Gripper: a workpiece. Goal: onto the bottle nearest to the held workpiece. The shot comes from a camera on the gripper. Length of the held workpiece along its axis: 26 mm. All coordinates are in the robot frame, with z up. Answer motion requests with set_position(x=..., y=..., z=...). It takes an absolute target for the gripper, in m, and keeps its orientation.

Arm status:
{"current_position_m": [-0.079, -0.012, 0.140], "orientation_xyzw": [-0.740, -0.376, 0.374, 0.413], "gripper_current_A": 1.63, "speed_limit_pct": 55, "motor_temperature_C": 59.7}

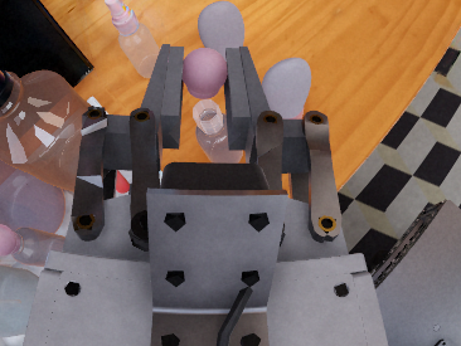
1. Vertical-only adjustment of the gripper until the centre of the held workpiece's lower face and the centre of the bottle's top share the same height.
set_position(x=-0.079, y=-0.012, z=0.103)
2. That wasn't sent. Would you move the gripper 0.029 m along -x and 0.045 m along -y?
set_position(x=-0.108, y=-0.057, z=0.140)
